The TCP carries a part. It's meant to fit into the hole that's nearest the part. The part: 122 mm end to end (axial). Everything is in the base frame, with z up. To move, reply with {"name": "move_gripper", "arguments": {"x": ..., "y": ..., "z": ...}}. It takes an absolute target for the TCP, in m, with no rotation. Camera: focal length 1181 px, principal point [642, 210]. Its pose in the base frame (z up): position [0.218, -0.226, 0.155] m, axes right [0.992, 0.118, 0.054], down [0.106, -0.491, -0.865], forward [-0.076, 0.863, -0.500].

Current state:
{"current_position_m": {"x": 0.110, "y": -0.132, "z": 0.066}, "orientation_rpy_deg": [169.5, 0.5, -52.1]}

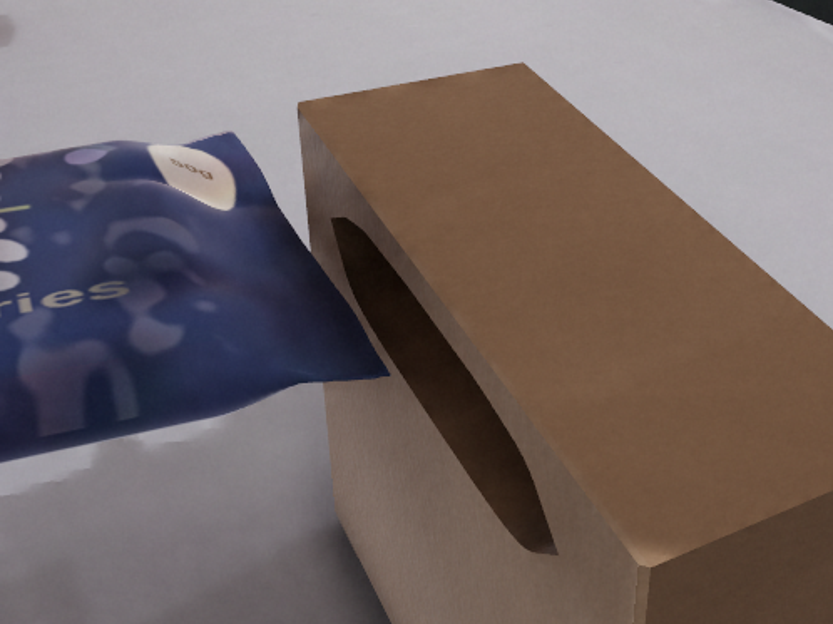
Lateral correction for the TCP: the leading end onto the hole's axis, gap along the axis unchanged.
{"name": "move_gripper", "arguments": {"x": 0.131, "y": -0.159, "z": 0.066}}

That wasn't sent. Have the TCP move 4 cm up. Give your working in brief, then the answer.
Now at {"x": 0.110, "y": -0.132, "z": 0.066}
Move by {"x": 0.000, "y": 0.000, "z": 0.040}
x: 0.110 + 0.000 = 0.110
y: -0.132 + 0.000 = -0.132
z: 0.066 + 0.040 = 0.106
Answer: {"name": "move_gripper", "arguments": {"x": 0.110, "y": -0.132, "z": 0.106}}
